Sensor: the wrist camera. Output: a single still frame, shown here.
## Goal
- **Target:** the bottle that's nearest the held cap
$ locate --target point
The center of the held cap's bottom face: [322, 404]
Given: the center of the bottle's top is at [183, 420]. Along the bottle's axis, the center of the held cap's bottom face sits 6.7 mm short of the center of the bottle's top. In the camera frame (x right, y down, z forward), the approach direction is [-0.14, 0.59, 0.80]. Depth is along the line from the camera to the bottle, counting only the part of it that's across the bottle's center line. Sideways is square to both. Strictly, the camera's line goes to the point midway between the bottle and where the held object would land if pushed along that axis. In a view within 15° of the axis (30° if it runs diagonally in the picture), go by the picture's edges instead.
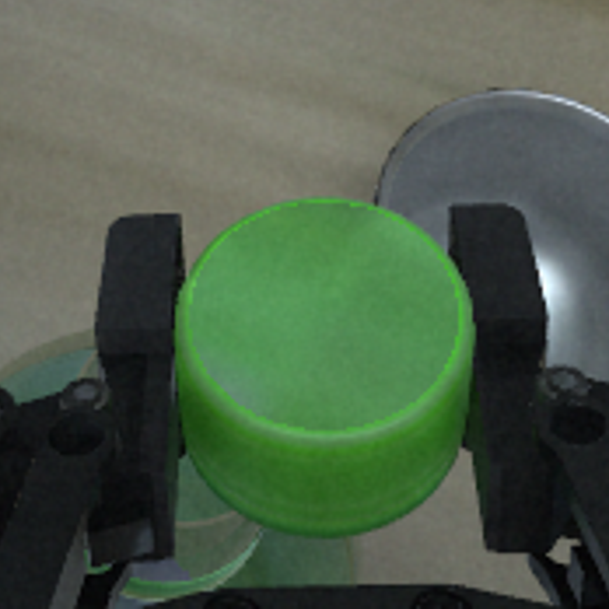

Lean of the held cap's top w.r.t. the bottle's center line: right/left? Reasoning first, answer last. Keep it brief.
Bottom at [322, 404]
10 mm back along its center line: [320, 352]
If it were straight, that would be at [340, 366]
The difference has a component of 24.0 px left
At about 10.05 px/mm, that's 24.0 / 10.05 = 2.4 mm
Its top leans asin(2.4 / 10) = 14° that way, so its bottom points right
Final answer: left
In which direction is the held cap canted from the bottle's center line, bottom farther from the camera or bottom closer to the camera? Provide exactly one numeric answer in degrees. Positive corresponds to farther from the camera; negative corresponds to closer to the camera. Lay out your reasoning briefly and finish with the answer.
Bottom at [322, 404]
10 mm back along its center line: [320, 352]
If it were straight, that would be at [340, 366]
The difference has a component of 6.8 px farther from the camera
At about 9.11 px/mm, that's 6.8 / 9.11 = 0.7 mm
Its top leans asin(0.7 / 10) = 4° that way, so its bottom points closer to the camera
Final answer: -4
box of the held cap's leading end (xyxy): [180, 285, 466, 539]
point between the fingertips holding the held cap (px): [317, 294]
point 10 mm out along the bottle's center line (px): [194, 384]
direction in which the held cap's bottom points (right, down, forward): [0.06, 0.71, 0.70]
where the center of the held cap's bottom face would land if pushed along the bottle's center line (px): [310, 427]
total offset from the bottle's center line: 13.9 mm
